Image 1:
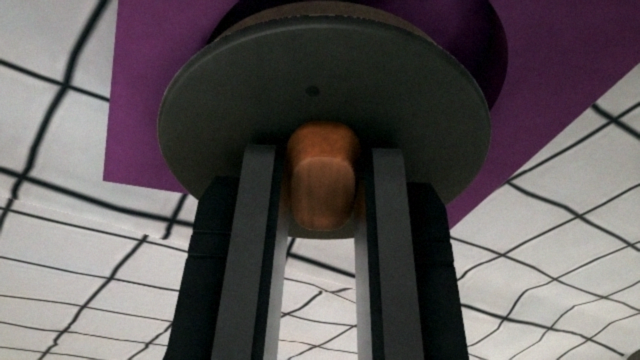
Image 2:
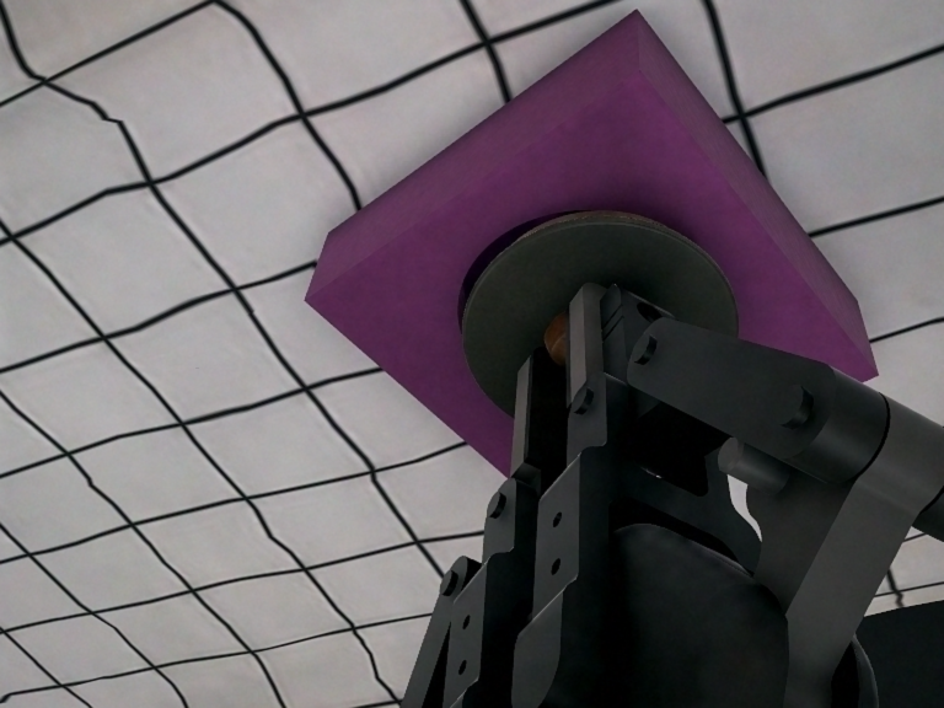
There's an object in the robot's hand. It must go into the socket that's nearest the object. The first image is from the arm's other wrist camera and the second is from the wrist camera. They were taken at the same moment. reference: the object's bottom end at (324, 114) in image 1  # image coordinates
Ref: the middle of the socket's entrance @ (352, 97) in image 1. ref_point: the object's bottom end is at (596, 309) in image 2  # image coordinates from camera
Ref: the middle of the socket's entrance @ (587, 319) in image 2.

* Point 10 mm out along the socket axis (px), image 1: (358, 134)
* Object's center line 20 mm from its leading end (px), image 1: (322, 196)
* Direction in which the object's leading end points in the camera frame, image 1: [0.02, -0.80, 0.60]
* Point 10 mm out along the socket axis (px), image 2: (586, 347)
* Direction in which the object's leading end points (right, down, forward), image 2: [0.05, -0.61, 0.79]
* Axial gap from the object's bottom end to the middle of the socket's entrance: 3.3 mm
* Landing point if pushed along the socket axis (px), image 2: (596, 300)
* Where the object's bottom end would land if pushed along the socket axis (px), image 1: (322, 102)
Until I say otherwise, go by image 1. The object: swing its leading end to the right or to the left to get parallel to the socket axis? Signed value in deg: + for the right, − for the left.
-4.8
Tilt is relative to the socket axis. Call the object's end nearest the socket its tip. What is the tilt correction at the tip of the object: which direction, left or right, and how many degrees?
Left, 4.8°
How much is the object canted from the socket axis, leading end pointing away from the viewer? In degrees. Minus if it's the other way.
1.1
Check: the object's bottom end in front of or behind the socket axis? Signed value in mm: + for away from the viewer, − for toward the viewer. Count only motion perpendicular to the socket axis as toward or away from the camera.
0.4
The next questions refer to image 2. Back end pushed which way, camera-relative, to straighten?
Away from the camera.
